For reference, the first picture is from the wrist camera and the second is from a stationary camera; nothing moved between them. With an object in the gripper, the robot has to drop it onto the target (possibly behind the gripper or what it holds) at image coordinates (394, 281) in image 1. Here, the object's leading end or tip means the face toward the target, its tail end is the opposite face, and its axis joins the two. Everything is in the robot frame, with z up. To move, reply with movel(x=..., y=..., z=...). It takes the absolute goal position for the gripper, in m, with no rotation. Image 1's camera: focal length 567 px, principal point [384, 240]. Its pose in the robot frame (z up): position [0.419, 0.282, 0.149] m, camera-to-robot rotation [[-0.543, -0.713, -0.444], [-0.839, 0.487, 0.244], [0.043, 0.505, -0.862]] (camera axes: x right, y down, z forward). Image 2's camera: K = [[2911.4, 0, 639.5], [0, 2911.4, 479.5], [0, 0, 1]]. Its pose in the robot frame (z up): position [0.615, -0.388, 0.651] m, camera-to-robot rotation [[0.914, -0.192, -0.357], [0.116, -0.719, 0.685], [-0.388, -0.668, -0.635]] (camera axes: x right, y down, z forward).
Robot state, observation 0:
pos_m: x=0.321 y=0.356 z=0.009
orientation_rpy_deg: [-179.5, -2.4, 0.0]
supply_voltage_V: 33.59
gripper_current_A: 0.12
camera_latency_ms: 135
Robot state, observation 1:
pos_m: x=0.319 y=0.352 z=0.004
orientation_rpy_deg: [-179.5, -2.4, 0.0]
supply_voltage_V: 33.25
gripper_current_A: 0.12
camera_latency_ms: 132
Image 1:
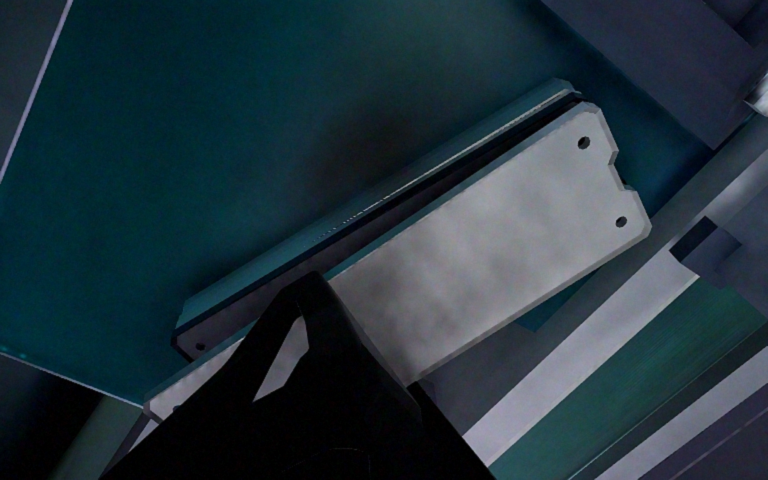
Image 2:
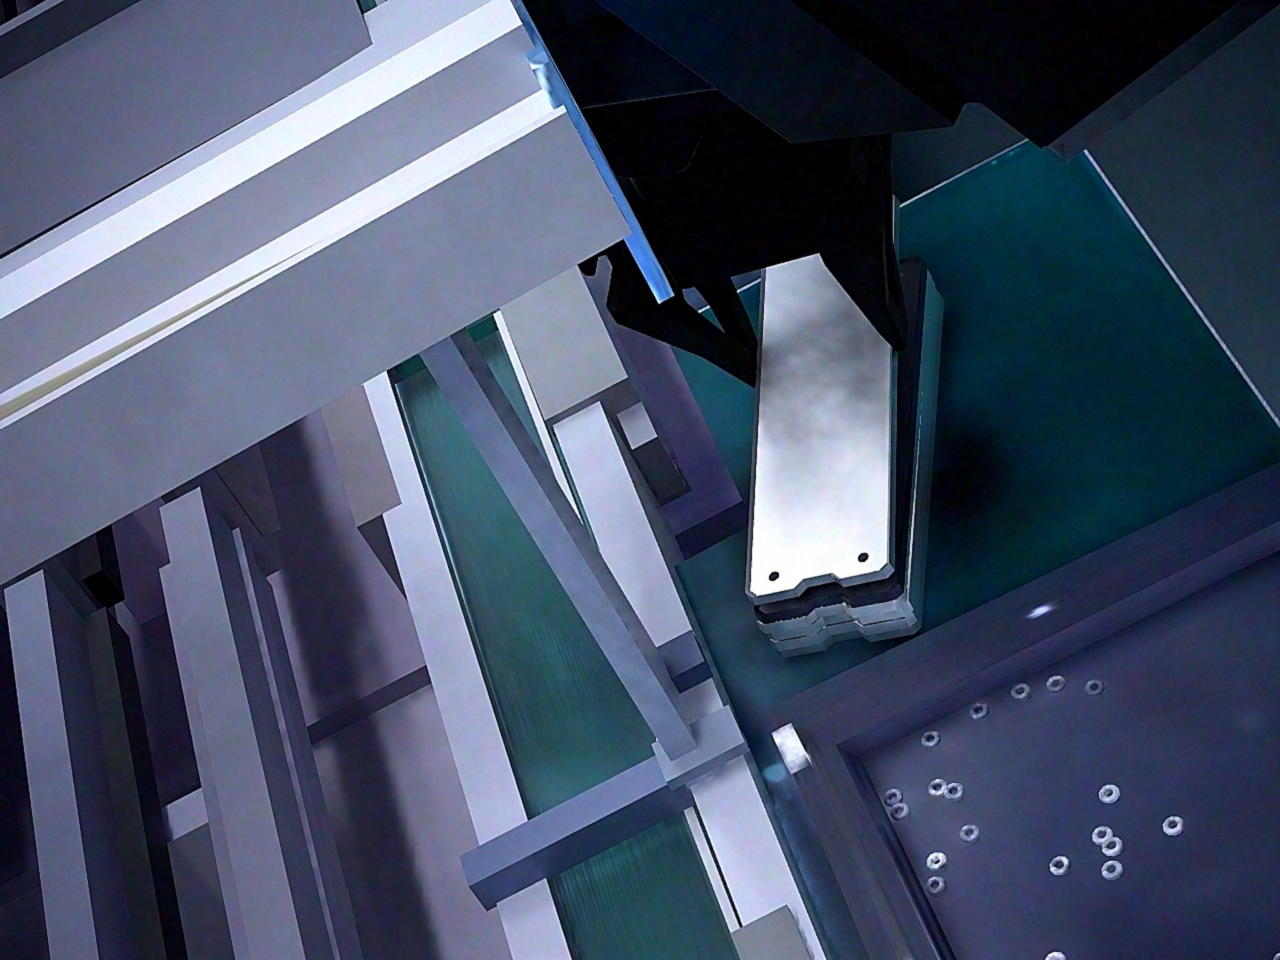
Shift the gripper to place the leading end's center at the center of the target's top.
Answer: movel(x=0.318, y=0.352, z=-0.014)
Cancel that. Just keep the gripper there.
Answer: movel(x=0.319, y=0.352, z=0.004)
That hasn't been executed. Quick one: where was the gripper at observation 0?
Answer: x=0.321 y=0.356 z=0.009
